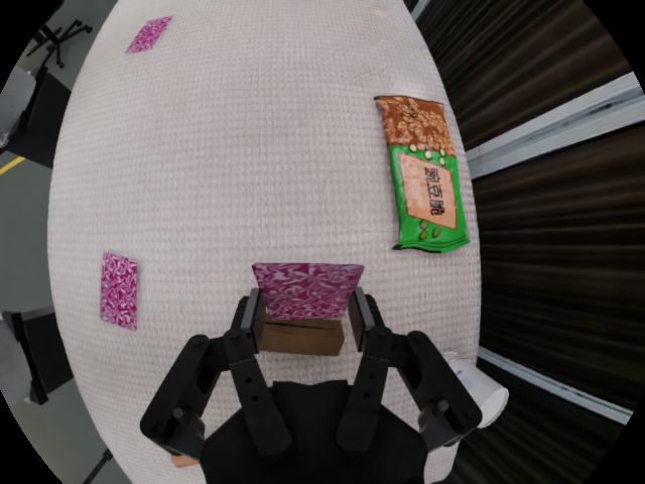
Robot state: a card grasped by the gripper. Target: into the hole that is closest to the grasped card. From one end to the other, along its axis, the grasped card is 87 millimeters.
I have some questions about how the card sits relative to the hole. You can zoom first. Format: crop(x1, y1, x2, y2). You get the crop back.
crop(230, 190, 400, 360)
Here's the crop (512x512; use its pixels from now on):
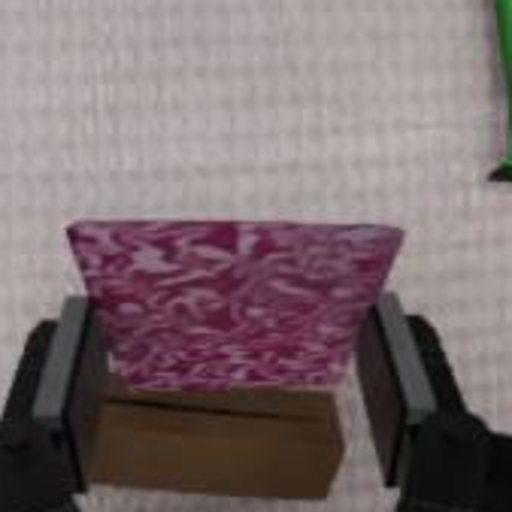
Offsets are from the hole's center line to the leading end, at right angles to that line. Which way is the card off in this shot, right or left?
It's off to the right.
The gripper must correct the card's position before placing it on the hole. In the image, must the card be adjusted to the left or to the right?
To the left
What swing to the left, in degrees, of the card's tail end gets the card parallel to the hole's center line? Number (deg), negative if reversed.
-5
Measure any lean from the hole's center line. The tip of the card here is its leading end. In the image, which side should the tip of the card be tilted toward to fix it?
Left
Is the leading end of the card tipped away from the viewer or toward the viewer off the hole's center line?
Away
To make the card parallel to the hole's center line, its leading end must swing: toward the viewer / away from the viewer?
Toward
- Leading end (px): (233, 389)
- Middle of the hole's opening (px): (196, 409)
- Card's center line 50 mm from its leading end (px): (234, 314)
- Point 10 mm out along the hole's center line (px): (201, 383)
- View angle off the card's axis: 18 deg
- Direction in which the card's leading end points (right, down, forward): [-0.06, 0.59, 0.81]
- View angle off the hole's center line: 45 deg
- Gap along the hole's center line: 10.0 mm
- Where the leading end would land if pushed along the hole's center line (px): (227, 414)
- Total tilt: 29 deg
